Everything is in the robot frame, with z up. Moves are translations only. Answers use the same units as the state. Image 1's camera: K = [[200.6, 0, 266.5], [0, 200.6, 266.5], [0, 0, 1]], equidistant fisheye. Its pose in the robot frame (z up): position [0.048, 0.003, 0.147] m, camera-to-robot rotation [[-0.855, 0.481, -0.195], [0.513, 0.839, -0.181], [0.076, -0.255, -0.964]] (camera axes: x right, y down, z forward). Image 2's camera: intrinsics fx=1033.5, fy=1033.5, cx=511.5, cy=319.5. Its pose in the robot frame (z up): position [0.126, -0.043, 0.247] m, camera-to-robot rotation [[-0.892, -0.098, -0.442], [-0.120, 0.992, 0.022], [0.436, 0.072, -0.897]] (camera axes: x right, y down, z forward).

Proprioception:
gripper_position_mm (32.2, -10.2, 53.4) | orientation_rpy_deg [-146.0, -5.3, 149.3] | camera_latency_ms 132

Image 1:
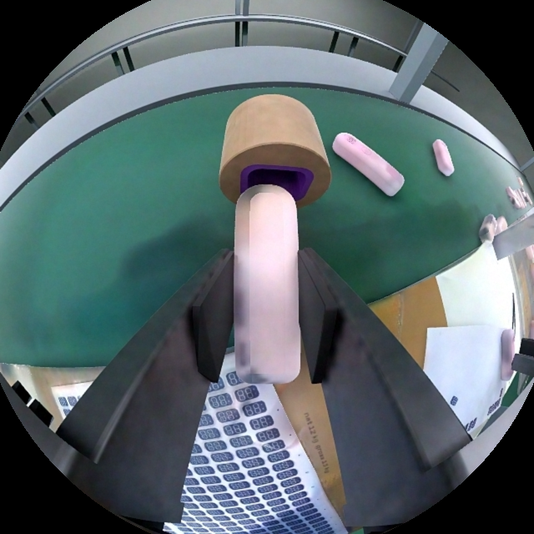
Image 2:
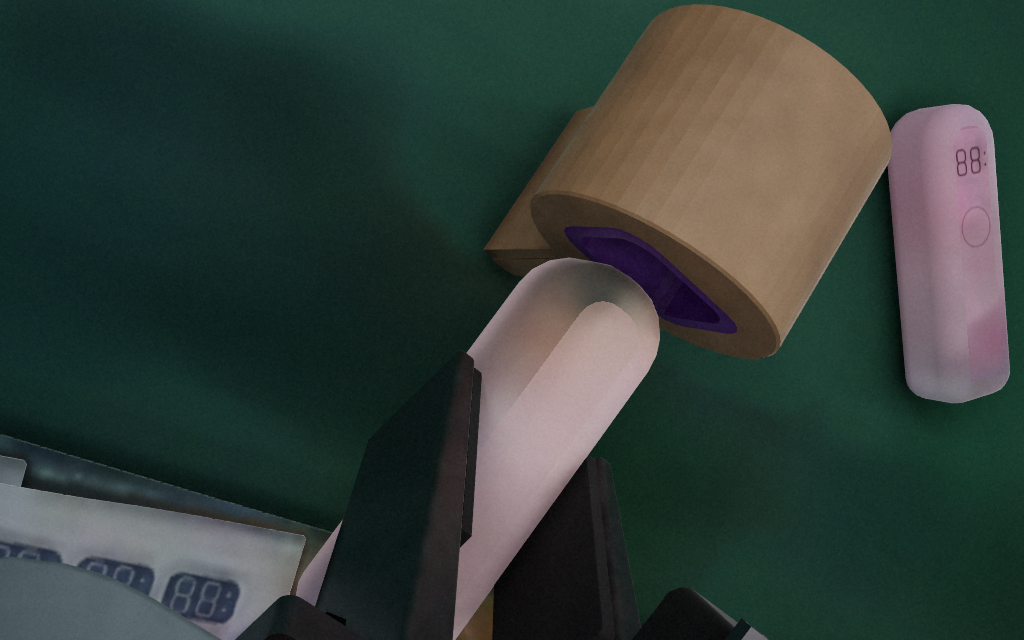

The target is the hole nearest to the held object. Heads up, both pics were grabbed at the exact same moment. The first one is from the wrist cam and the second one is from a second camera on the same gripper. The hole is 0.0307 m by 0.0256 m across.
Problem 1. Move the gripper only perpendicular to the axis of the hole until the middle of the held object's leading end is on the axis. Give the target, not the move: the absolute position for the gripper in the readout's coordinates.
(27.5, -7.6, 55.8)
